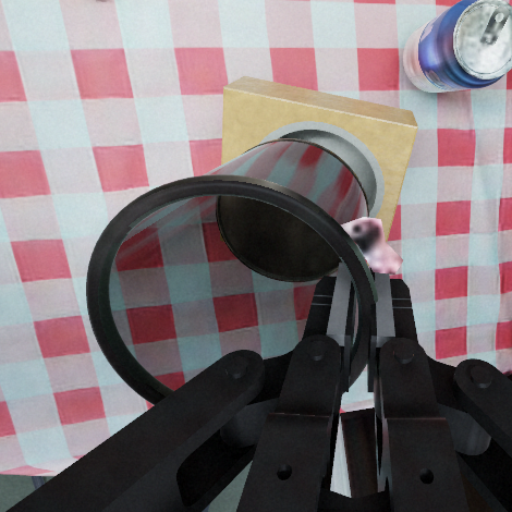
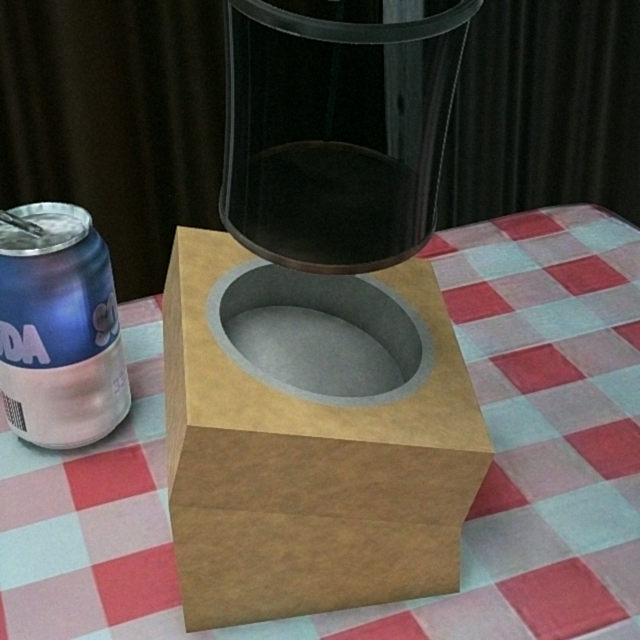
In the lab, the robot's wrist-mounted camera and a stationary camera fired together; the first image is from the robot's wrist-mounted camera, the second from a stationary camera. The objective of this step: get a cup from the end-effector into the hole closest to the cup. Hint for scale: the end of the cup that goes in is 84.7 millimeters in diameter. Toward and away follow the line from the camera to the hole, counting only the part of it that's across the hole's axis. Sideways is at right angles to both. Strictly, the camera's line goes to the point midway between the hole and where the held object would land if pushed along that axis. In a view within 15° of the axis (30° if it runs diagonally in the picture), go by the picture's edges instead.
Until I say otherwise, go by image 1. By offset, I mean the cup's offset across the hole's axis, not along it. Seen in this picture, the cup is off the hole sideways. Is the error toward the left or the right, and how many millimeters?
Toward the left, 8 mm
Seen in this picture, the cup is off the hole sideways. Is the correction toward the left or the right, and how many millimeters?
Toward the right, 8 mm
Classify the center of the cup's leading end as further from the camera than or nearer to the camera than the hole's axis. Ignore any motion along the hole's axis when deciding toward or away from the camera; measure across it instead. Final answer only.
Nearer
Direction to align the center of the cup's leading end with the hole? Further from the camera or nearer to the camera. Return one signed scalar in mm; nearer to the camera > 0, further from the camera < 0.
-13
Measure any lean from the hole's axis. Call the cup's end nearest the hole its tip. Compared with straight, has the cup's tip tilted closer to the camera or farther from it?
Farther from the camera.
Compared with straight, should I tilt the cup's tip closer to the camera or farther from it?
Closer to the camera.
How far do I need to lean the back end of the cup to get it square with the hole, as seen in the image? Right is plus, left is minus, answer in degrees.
4°
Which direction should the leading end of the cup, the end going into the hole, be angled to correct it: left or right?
left
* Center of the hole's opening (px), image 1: (315, 188)
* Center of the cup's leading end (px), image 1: (293, 213)
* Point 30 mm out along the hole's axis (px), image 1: (309, 208)
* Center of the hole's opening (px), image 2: (322, 325)
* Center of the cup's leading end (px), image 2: (328, 208)
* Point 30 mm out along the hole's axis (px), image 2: (340, 268)
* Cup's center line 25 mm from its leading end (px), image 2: (333, 152)
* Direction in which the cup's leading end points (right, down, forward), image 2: [-0.07, 0.76, 0.65]
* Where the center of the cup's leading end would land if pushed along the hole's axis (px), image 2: (292, 330)
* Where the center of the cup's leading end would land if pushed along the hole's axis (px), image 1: (310, 170)
